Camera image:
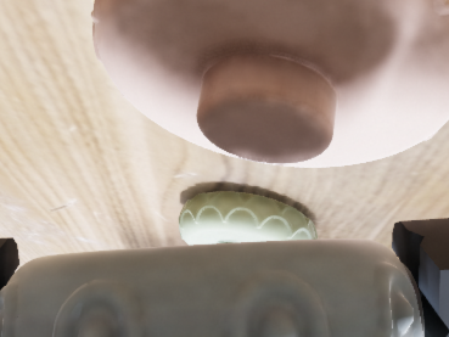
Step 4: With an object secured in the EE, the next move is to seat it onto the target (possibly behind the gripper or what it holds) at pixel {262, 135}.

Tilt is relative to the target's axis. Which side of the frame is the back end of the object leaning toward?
Right

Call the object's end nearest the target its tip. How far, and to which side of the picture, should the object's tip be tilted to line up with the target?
14° to the right

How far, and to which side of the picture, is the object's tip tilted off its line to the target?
14° to the left

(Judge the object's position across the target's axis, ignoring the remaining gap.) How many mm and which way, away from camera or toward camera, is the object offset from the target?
2.7 mm toward the camera.

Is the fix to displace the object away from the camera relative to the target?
Yes

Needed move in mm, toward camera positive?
-2.7 mm

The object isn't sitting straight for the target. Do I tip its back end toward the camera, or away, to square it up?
Toward

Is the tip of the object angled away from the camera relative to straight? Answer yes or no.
no

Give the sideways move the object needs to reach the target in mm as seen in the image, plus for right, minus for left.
+6.1 mm
